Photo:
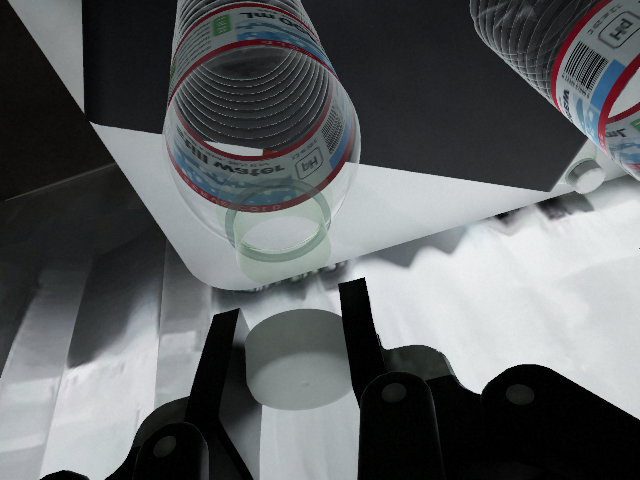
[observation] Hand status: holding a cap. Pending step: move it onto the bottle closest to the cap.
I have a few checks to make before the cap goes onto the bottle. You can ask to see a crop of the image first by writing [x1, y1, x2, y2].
[130, 160, 420, 450]
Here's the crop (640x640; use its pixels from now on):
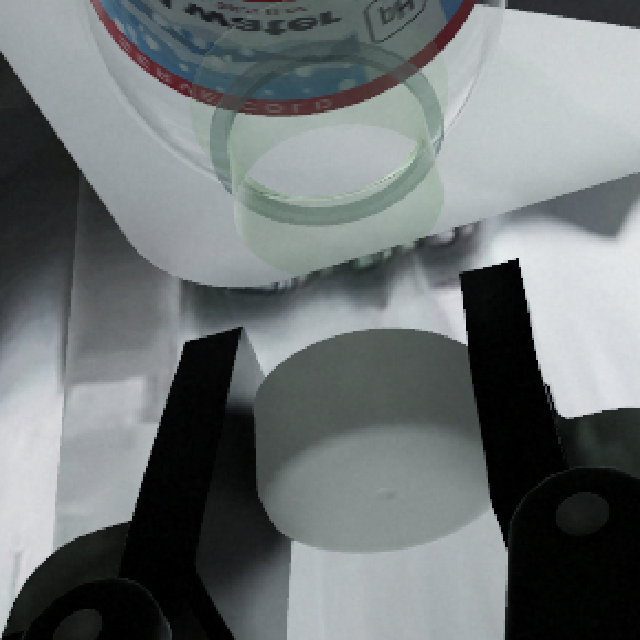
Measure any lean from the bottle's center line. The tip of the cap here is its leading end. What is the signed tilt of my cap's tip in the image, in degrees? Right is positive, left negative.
3.1°
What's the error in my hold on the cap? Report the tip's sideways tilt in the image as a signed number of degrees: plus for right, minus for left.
3.1°
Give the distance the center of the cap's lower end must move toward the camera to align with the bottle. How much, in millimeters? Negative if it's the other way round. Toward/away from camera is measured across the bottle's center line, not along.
17
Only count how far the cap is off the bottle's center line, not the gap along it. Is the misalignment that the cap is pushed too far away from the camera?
Yes
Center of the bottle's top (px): [329, 143]
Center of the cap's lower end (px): [375, 406]
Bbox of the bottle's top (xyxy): [209, 46, 443, 228]
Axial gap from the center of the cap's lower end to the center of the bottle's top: 27 mm
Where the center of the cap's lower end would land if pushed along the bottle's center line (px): [345, 238]
